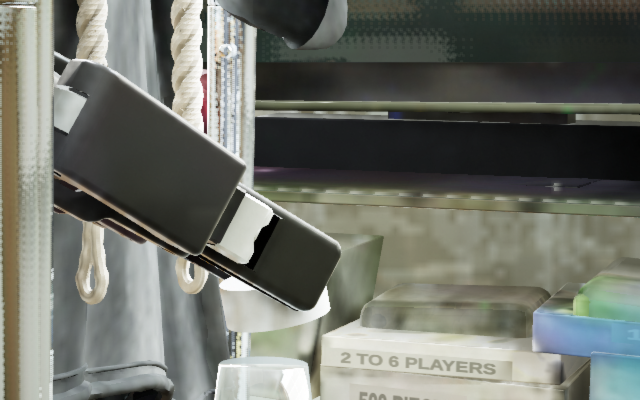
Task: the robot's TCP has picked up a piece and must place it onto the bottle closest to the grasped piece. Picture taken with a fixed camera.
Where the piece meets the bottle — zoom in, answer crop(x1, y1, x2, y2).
crop(170, 190, 380, 400)
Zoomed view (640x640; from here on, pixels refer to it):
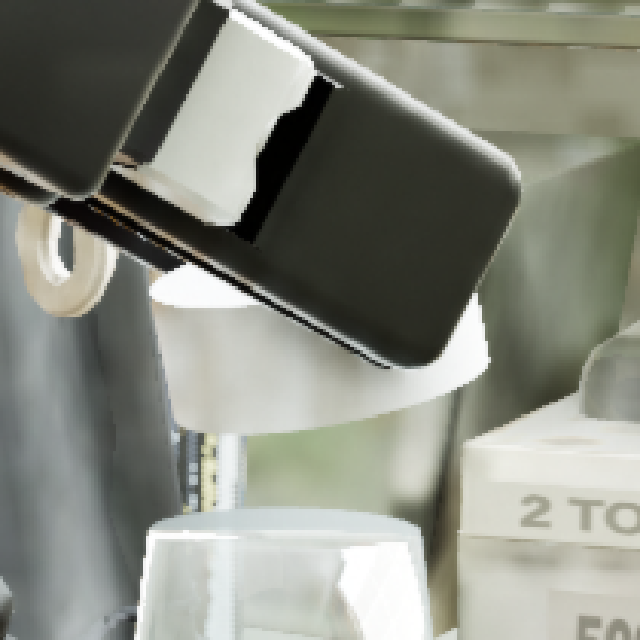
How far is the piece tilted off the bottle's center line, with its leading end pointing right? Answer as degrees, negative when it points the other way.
+10.7
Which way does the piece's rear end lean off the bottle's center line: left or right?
left
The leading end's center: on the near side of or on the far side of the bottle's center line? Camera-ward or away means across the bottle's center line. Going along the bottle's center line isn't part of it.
far side
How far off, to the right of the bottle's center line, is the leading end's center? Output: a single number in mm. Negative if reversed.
+4.2
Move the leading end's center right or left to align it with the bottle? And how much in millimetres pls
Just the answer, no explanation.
left, 4.2 mm
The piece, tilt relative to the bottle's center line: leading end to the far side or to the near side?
far side
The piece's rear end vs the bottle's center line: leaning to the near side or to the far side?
near side
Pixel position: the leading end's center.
(331, 387)
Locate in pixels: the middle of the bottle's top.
(284, 530)
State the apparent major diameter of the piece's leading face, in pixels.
318 px
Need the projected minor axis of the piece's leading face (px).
71 px
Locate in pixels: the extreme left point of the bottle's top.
(146, 530)
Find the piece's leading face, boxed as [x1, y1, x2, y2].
[174, 343, 487, 434]
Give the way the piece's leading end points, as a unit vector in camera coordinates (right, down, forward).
[0.17, 0.97, 0.17]
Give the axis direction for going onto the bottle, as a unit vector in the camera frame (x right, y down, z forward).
[-0.01, 1.00, 0.10]
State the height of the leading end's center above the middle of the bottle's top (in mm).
12.8 mm
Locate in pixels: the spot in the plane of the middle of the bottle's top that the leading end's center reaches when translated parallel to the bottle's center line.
(330, 524)
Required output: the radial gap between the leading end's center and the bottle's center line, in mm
5.3 mm
